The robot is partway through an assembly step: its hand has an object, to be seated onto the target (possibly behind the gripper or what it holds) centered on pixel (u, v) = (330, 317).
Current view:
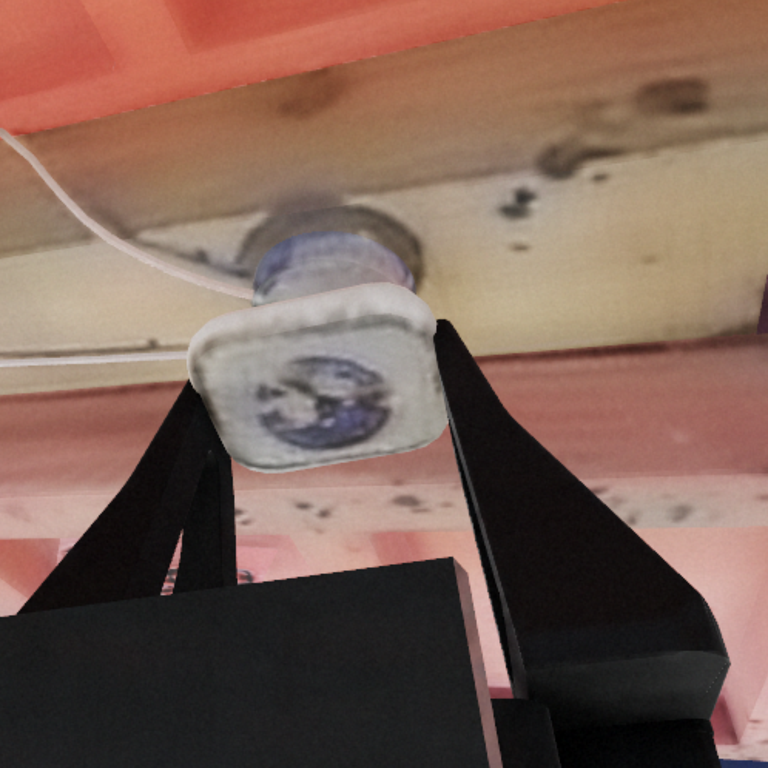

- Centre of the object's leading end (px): (321, 363)
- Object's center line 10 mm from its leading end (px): (322, 401)
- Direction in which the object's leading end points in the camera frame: [0.02, -0.68, 0.74]
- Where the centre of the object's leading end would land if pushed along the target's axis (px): (329, 289)
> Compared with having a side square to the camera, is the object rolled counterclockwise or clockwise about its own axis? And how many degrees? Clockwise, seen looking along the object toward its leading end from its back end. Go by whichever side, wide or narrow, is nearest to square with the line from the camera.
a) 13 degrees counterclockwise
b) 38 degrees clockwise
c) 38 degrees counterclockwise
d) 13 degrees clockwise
a
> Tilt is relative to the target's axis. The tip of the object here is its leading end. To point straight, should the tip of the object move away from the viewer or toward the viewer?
toward
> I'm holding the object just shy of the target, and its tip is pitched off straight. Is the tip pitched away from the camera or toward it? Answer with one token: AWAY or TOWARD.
AWAY
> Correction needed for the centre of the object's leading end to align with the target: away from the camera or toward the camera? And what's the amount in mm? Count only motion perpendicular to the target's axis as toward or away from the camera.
Away, 9 mm
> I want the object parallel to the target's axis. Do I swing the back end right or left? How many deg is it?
Left, 5 degrees
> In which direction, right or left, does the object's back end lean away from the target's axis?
Right
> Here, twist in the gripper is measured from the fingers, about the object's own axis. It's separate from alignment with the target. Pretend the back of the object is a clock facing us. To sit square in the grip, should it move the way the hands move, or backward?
It should move the way the hands move, 2°.
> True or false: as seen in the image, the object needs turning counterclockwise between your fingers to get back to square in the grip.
False
